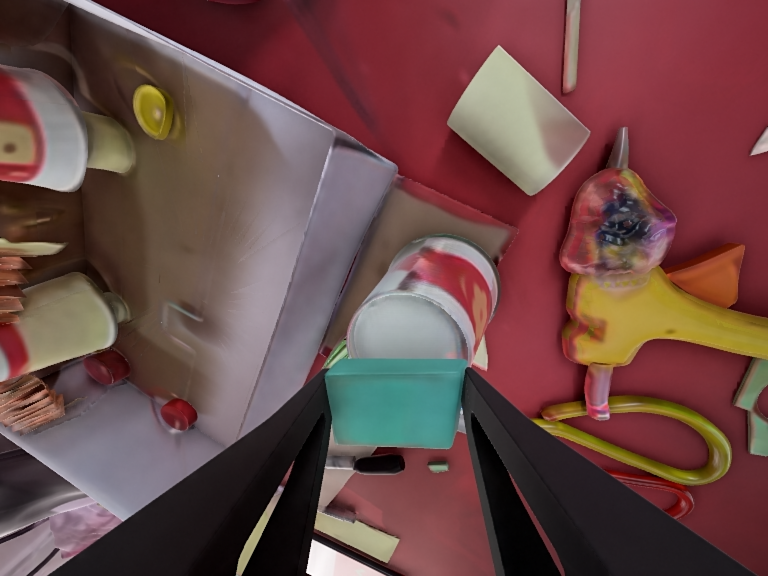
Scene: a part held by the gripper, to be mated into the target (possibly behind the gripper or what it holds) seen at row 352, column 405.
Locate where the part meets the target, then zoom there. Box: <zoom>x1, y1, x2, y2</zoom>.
<zoom>290, 180, 540, 430</zoom>
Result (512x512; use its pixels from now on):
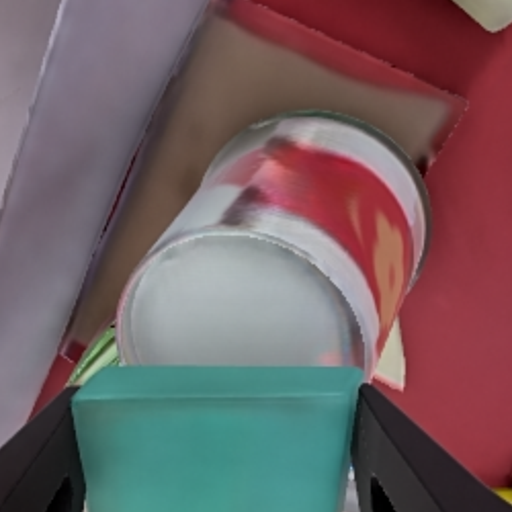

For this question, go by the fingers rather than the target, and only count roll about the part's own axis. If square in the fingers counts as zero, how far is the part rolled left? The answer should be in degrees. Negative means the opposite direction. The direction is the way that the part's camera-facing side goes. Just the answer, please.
-0.9

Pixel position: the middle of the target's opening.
[236, 353]

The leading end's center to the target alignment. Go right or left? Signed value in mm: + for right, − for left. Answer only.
-4.3

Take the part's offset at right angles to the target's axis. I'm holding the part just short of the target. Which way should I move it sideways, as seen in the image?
Left.

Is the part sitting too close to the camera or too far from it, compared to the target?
Too far

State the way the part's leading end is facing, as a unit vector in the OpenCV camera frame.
[0.04, -0.49, 0.87]

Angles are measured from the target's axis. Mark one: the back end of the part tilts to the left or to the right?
right

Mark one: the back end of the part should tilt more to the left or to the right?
left

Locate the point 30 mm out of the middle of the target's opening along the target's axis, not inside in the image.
[195, 457]

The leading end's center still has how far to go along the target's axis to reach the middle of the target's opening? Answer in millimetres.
13.0 mm

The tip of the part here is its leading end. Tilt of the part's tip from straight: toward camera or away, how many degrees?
Toward, 4.8°

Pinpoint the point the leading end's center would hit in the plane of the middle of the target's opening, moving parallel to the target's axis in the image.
[241, 401]

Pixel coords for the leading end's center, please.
[227, 444]

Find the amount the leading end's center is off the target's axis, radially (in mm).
11.5 mm
